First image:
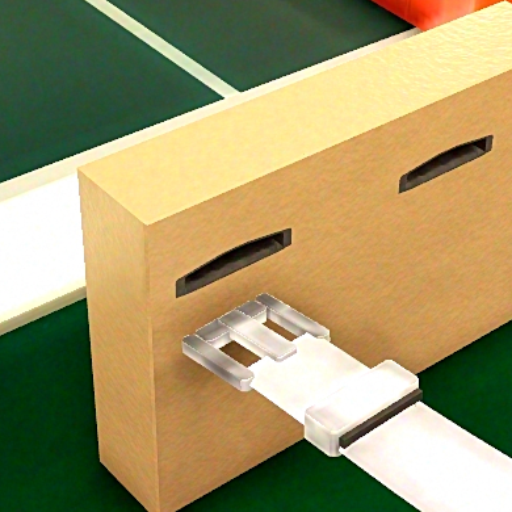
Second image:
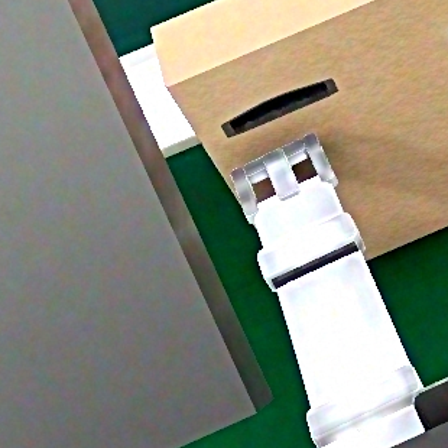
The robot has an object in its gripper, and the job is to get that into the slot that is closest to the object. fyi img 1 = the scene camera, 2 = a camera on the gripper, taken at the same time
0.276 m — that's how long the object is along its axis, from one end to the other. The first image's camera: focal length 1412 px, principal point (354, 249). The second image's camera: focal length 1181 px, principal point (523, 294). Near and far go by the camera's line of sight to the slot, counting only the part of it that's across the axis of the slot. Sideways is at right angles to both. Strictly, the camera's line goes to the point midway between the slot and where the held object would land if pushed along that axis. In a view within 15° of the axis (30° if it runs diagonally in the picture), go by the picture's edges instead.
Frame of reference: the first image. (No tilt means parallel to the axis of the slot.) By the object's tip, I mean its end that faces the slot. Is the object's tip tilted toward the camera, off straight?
No.
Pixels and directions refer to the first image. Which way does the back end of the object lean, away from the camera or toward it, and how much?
Toward the camera, 4 degrees.
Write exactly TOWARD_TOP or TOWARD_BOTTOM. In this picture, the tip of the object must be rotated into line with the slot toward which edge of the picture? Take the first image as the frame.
TOWARD_TOP
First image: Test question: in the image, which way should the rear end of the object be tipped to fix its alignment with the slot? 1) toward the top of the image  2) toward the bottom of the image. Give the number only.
2
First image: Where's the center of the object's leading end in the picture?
(222, 317)
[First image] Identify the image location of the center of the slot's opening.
(235, 259)
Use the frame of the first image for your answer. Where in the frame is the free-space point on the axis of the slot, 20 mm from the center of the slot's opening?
(305, 316)
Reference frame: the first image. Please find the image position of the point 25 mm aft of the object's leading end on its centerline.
(313, 379)
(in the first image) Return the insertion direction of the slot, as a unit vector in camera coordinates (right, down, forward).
[-0.66, -0.49, 0.58]
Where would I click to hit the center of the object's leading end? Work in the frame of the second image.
(273, 152)
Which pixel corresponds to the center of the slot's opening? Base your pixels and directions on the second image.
(279, 106)
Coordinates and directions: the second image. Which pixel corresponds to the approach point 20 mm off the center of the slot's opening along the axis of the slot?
(299, 166)
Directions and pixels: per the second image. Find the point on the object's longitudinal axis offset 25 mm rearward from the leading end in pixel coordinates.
(296, 220)
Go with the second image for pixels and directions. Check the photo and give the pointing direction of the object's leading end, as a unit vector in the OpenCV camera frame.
[-0.33, -0.64, 0.69]
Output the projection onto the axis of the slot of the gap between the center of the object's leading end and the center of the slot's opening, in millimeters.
3 mm
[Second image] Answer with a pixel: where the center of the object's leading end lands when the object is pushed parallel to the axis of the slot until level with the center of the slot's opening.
(270, 142)
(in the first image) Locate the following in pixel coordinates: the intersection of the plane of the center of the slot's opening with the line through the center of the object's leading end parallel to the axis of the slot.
(210, 307)
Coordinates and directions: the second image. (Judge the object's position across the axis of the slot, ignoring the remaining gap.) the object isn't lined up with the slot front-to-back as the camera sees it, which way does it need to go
forward, toward the camera
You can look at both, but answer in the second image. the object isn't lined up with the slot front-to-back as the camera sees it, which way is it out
back, away from the camera
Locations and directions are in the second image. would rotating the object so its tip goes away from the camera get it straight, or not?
no
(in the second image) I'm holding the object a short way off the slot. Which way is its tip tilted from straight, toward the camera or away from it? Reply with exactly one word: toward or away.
away
